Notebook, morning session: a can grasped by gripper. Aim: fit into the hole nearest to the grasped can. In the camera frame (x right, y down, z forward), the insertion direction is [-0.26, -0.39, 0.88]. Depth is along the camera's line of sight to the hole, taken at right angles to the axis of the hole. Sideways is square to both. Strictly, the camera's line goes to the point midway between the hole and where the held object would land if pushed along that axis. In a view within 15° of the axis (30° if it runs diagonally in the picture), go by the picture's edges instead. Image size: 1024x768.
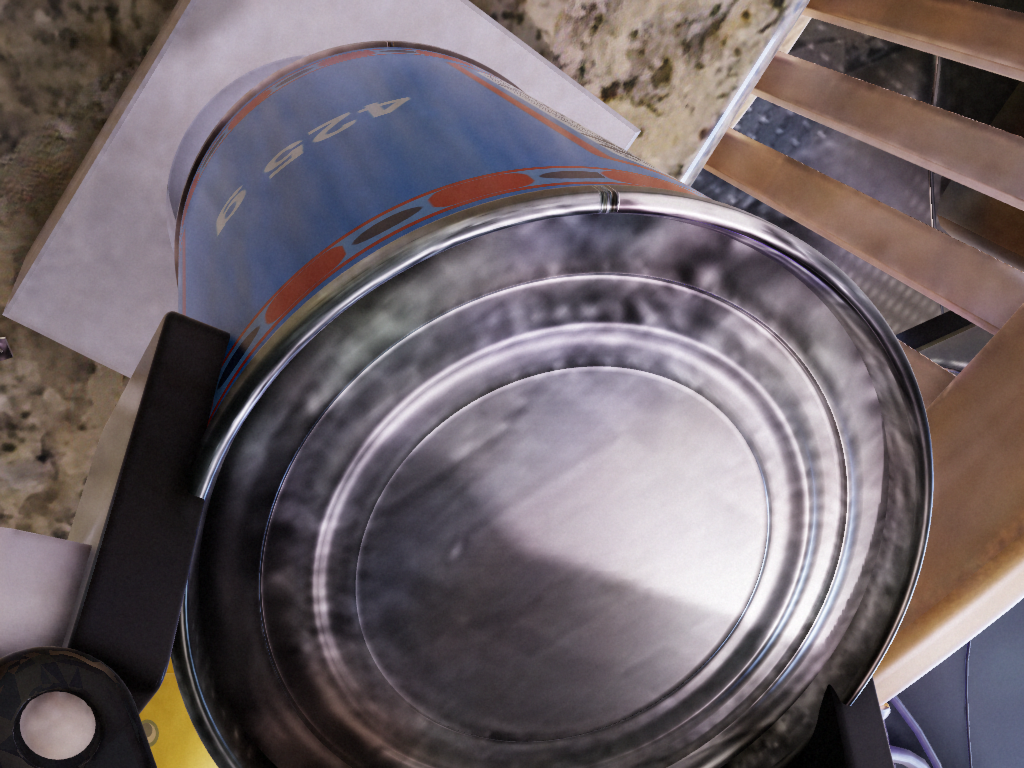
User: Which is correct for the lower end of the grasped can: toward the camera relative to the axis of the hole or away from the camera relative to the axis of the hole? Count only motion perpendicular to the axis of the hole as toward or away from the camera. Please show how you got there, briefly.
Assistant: Leading end at [389, 254], hole at [327, 213]
Gap along the axis ≈ 80.5 mm
Pushed straight in, it lands at [335, 158]
Its miss has a component of 46.0 px toward the camera
Scale that way ≈ 4.02 px/mm
Offset = 46.0 / 4.02 = 11.4 mm
So: toward

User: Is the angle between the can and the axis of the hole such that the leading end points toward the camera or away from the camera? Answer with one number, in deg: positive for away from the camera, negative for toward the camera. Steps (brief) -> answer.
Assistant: Leading end at [389, 254]
50 mm back along its center line: [446, 352]
If it were straight, that would be at [446, 356]
The difference has a component of 4.4 px toward the camera
At about 6.37 px/mm, that's 4.4 / 6.37 = 0.7 mm
Its back end leans asin(0.7 / 50) = 1° that way, so its leading end points away from the camera
So: 1

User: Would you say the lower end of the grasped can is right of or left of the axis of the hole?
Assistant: right
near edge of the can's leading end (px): [295, 60]
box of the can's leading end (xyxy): [174, 40, 585, 440]
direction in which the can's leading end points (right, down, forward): [-0.26, -0.38, 0.89]
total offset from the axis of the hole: 13.9 mm
